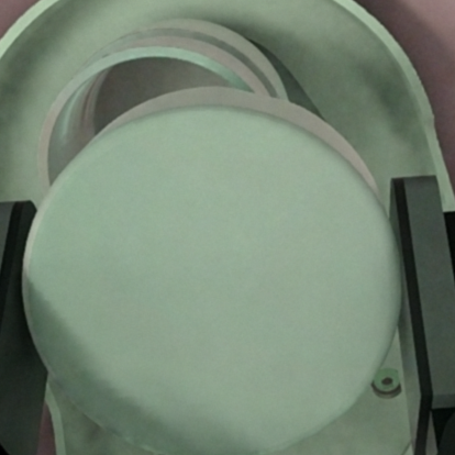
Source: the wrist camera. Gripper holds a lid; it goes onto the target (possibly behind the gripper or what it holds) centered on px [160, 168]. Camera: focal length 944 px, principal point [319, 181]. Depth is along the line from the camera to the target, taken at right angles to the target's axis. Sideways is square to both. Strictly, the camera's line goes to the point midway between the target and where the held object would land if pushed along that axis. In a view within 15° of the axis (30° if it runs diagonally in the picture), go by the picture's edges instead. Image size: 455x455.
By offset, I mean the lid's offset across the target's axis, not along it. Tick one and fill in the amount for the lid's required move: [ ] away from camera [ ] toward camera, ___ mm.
Toward camera, 3 mm

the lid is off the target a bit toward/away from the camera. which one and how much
away, 3 mm

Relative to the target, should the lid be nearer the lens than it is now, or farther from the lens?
Nearer

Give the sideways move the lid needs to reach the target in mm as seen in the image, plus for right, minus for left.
-15 mm

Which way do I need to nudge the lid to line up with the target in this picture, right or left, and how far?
Left, 15 mm

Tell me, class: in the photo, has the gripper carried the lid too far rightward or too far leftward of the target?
It has carried it too far rightward.
